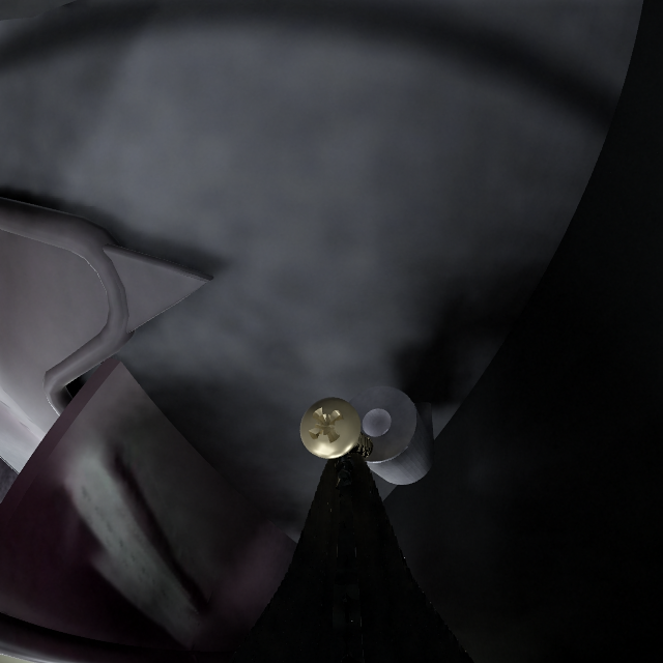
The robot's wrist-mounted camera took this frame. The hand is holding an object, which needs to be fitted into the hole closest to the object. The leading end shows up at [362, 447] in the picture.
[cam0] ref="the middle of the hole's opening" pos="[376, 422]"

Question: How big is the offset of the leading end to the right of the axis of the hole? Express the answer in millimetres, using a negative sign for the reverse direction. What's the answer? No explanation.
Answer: -3.7

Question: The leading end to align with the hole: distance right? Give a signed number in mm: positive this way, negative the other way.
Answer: 3.7

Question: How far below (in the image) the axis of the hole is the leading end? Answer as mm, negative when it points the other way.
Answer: 7.1

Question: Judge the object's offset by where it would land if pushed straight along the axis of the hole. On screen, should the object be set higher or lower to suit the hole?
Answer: higher

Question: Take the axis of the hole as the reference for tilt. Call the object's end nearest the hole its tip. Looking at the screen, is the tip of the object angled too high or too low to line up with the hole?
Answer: Too high

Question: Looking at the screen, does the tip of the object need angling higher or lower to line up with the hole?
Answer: Lower
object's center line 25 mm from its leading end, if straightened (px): [321, 411]
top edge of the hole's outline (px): [375, 408]
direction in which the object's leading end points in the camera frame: [0.33, 0.45, 0.83]
